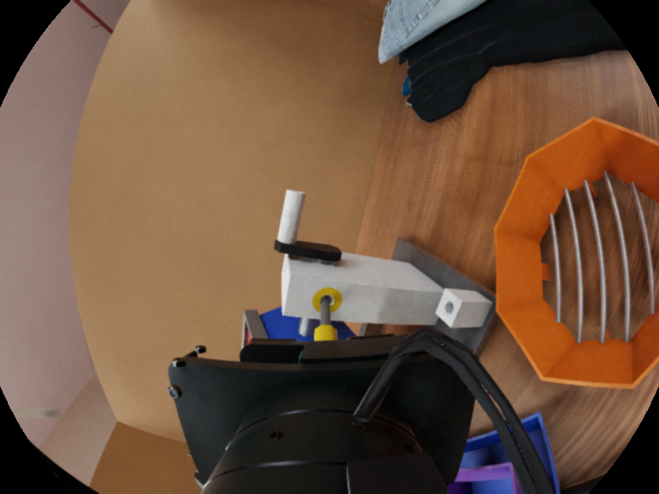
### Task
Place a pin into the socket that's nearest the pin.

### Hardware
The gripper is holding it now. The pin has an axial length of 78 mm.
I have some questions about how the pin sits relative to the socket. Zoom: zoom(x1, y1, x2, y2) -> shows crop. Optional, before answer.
zoom(280, 240, 380, 340)
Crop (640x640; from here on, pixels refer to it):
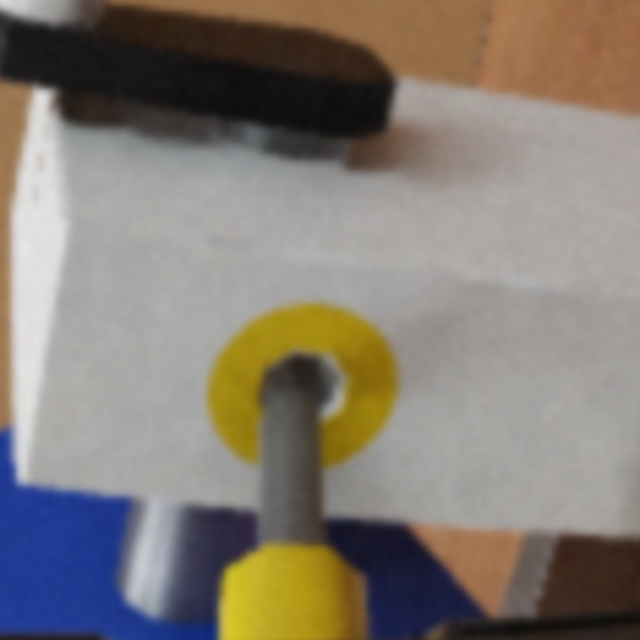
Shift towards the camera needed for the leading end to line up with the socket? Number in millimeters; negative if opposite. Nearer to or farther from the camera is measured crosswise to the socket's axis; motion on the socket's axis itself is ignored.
-0.6
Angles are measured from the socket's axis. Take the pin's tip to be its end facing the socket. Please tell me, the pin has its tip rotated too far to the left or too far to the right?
Too far to the right.
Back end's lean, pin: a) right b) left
b
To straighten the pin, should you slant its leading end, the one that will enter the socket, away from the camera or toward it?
away
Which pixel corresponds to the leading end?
(290, 396)
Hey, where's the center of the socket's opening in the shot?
(303, 391)
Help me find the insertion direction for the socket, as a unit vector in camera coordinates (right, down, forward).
[-0.18, -0.28, 0.94]
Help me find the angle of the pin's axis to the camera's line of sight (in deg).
39°
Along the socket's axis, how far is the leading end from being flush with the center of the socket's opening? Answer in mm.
1.2 mm
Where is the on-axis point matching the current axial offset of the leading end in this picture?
(305, 395)
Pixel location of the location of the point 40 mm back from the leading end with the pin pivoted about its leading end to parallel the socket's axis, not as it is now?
(350, 569)
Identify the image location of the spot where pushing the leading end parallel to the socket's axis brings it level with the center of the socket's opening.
(288, 392)
